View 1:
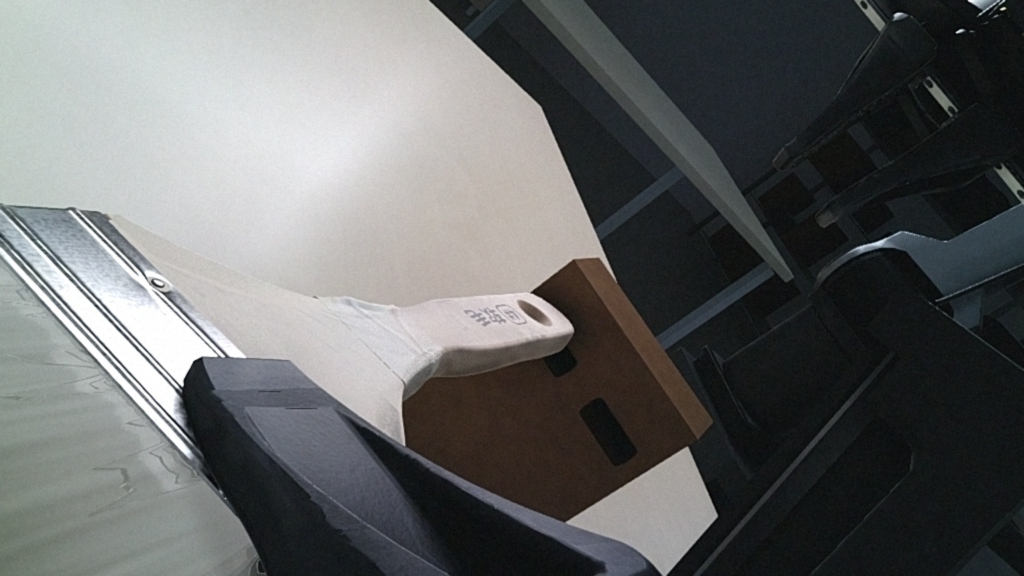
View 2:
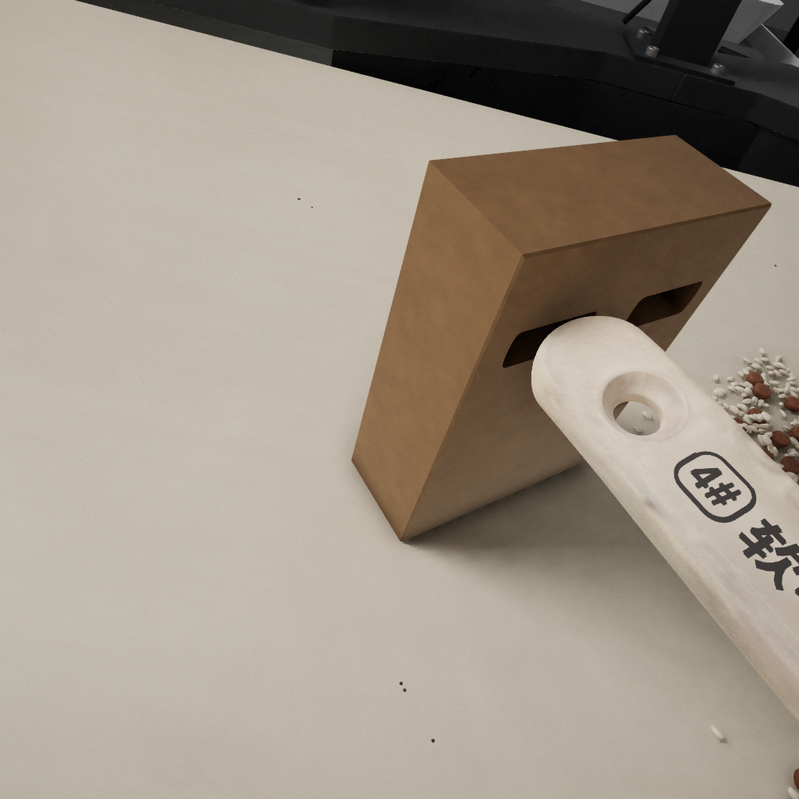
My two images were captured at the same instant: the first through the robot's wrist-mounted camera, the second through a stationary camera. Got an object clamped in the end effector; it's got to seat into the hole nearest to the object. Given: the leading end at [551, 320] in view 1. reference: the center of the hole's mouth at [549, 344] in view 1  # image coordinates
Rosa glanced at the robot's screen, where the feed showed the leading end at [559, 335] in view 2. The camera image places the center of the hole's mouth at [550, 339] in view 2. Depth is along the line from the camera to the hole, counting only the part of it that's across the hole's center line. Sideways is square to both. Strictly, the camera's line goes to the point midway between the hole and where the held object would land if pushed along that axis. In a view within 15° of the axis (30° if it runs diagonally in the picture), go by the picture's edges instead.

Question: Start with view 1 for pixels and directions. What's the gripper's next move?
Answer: Twist the object 17° clockwise, as seen from its back end. Shift the object 8.2 mm toward the bottom of the picture and 5.5 mm further from the camera. Then push it straight in.
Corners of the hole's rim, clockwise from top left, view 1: [519, 324], [541, 308], [579, 364], [556, 380]
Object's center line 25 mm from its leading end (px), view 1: [524, 325]
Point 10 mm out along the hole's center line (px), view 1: [539, 347]
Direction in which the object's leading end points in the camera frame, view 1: [0.40, -0.03, 0.92]
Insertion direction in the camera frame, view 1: [0.40, -0.05, 0.92]
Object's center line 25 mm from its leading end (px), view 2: [643, 424]
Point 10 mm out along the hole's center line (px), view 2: [579, 370]
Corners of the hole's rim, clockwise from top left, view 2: [516, 333], [600, 309], [580, 344], [499, 369]
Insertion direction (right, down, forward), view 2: [-0.50, -0.71, 0.49]
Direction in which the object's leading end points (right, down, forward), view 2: [-0.49, -0.71, 0.51]
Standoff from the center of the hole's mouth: 5.2 mm
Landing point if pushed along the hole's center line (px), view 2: [543, 318]
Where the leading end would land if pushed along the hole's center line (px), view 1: [556, 319]

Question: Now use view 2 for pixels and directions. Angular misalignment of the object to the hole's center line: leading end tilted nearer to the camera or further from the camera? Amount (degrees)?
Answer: 1° further
